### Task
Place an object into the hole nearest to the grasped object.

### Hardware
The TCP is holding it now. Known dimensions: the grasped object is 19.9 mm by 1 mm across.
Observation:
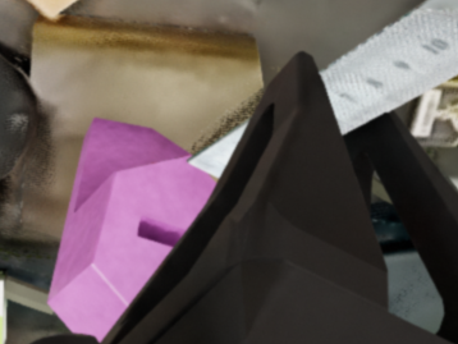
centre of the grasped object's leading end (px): [213, 175]
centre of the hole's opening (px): [176, 237]
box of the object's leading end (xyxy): [185, 160, 242, 190]
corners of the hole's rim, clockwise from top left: [141, 215], [213, 238], [211, 259], [136, 235]
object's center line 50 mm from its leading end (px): [300, 124]
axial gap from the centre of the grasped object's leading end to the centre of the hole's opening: 22.3 mm
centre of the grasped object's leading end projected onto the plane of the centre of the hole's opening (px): [179, 204]
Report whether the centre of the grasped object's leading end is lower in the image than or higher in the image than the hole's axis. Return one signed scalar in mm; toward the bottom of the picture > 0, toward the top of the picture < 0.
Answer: -6.8
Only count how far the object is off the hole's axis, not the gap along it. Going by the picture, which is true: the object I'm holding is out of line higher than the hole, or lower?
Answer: higher
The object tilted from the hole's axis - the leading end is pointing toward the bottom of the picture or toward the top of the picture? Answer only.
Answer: up
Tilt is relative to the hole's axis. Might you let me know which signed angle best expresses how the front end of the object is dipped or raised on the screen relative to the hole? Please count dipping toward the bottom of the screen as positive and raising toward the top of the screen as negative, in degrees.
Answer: -5°
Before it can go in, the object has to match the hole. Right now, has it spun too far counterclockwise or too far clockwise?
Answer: clockwise
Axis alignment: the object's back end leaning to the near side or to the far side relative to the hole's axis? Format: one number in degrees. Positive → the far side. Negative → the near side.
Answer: -8
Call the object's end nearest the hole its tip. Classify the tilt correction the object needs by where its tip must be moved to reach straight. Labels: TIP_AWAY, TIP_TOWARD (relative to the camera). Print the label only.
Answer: TIP_TOWARD
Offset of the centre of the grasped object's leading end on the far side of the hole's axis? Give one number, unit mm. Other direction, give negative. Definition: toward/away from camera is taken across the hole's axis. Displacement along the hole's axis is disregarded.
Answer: 6.9
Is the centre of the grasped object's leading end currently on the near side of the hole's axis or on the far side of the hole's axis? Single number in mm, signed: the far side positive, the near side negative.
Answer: 6.9
